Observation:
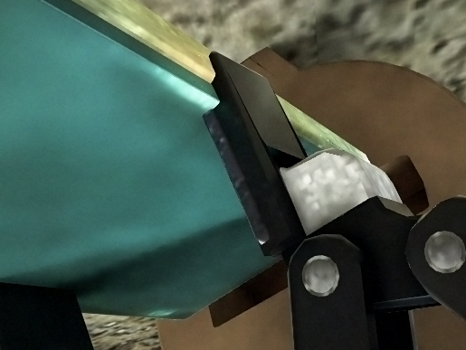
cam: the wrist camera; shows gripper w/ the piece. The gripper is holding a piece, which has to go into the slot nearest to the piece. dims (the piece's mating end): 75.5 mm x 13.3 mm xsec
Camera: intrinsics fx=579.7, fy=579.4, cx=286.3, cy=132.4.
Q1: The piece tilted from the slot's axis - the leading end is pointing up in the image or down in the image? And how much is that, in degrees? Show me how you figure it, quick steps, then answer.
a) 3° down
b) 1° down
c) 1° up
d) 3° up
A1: Leading end at (272, 242)
50 mm back along its center line: (150, 207)
If it were straight, that would be at (153, 193)
The difference has a component of 13.3 px down in the image
At about 4.54 px/mm, that's 13.3 / 4.54 = 2.9 mm
Its back end leans asin(2.9 / 50) = 3° that way, so its leading end points up in the image
=> d

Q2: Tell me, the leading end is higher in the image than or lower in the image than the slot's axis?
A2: lower

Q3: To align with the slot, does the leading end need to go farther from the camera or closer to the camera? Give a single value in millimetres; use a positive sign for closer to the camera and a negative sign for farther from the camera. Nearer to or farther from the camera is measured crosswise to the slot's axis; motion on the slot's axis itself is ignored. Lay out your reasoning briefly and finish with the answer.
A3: Leading end at (272, 242), slot at (307, 243)
Gap along the axis ≈ 13.5 mm
Pushed straight in, it lands at (295, 251)
Its miss has a component of 7.2 px farther from the camera
Scale that way ≈ 2.73 px/mm
Offset = 7.2 / 2.73 = 2.6 mm
=> 2.6

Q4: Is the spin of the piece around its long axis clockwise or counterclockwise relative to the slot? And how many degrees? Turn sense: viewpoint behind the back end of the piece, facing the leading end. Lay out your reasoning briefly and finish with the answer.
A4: Across its leading end, its midline runs from (265, 223) to (280, 261)
Matched to the slot, that would run from (265, 222) to (279, 262)
So it's rolled about 1° counterclockwise
=> 1° counterclockwise

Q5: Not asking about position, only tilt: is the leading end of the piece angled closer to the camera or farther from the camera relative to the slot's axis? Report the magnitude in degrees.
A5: 1° farther
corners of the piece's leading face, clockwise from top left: (175, 282), (366, 155), (387, 193), (186, 321)
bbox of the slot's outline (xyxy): [202, 155, 428, 326]
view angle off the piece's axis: 35°
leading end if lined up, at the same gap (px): (284, 233)
